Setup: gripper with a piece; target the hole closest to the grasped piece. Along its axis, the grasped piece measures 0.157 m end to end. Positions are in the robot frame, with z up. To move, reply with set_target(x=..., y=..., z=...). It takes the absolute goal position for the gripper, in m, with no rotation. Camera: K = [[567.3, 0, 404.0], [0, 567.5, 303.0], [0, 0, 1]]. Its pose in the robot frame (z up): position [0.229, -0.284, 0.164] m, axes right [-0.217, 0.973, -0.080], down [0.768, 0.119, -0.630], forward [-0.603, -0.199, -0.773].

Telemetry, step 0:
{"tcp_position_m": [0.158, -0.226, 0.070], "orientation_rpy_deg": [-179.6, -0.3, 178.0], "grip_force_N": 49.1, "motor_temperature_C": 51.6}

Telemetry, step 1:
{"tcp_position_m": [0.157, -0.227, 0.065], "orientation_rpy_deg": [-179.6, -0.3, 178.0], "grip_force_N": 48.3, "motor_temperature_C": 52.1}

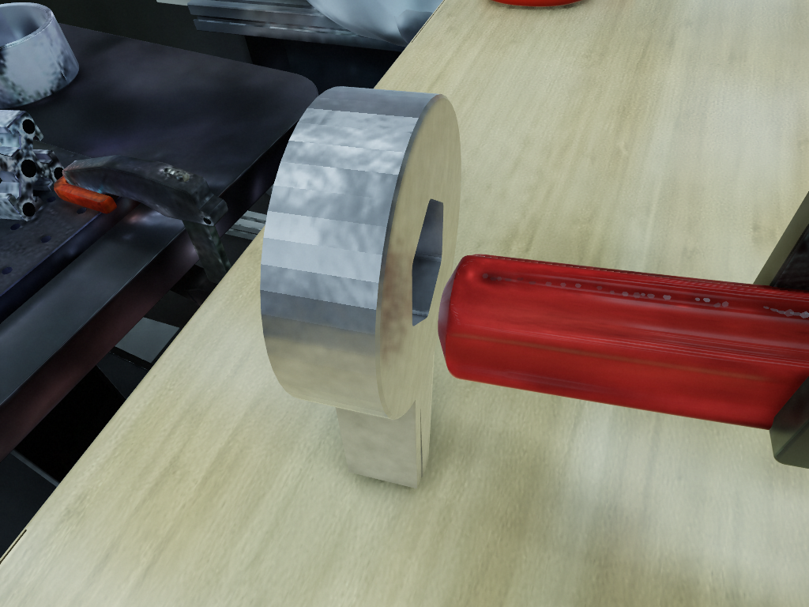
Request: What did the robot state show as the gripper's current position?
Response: [0.157, -0.227, 0.065]

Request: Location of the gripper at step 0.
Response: [0.158, -0.226, 0.070]

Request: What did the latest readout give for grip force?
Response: 48.3 N
